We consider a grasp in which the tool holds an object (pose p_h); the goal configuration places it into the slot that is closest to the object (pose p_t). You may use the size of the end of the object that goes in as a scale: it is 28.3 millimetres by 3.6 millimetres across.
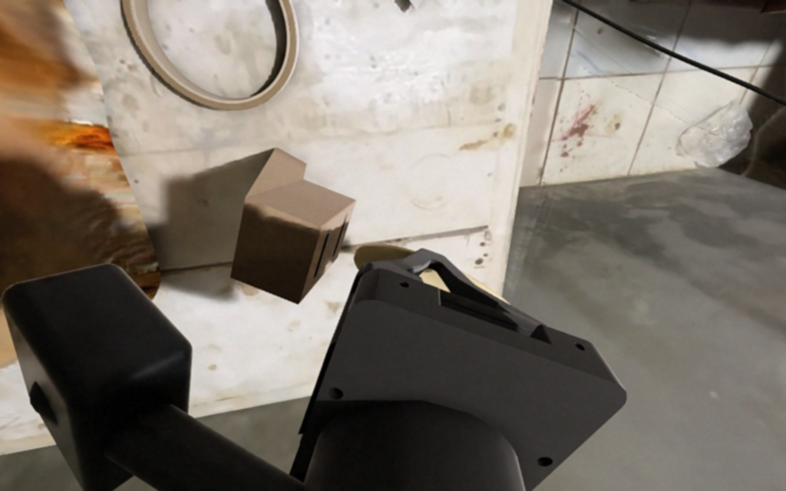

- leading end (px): (355, 253)
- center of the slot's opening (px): (321, 256)
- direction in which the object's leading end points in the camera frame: [-0.91, -0.41, 0.05]
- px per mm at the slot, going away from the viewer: 0.4
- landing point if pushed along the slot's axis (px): (325, 241)

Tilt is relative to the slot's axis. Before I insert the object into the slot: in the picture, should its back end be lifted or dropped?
Lifted

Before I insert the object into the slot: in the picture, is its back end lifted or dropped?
Dropped

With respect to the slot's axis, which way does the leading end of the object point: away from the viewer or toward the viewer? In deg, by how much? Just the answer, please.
3° away

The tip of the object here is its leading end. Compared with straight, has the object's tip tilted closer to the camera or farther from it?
Farther from the camera.

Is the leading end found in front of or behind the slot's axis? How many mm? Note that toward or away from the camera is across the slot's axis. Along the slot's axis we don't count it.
Can't tell exactly from this view: somewhere between 13.0 mm in front and 1.0 mm in front. A closer look or another angle would help.
